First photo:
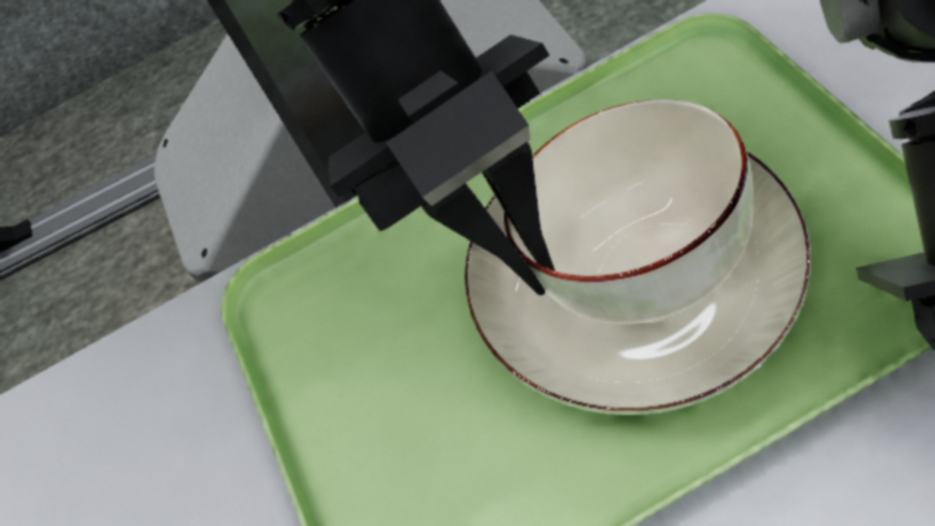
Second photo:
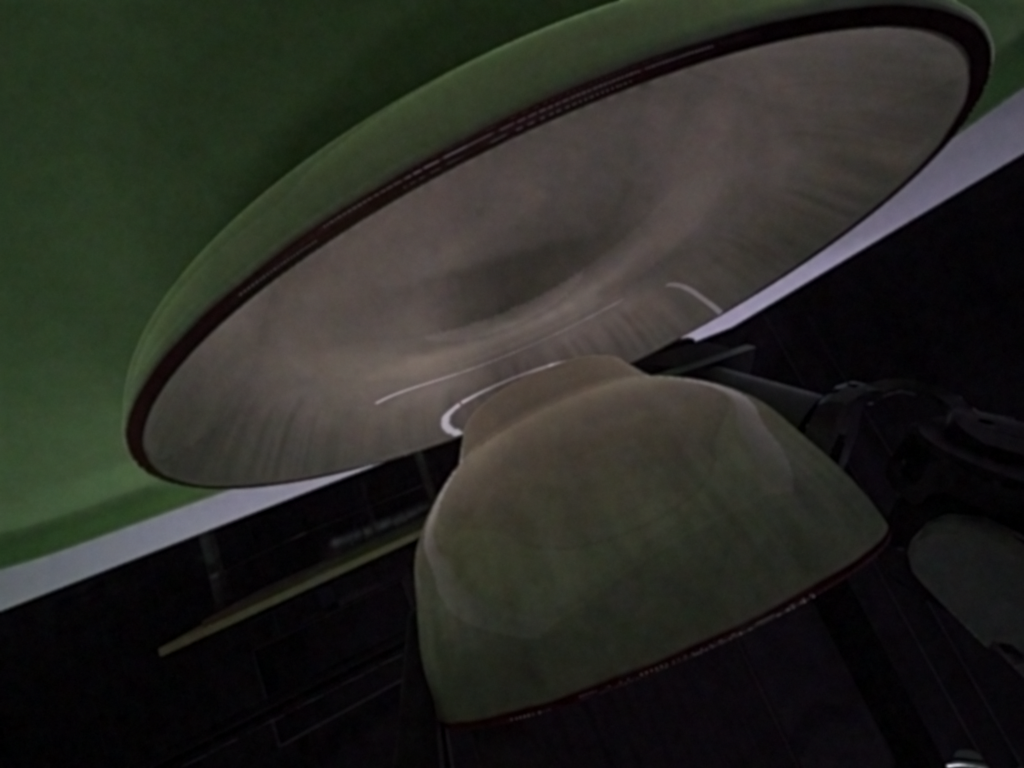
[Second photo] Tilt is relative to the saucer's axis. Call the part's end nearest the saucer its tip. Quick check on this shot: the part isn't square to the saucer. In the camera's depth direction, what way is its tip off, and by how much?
Away from the camera, 14°
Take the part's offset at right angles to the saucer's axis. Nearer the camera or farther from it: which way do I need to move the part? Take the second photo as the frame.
Nearer the camera.
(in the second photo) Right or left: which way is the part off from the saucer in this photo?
It's off to the left.
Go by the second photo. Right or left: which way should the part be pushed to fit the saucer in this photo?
It should be pushed to the right.
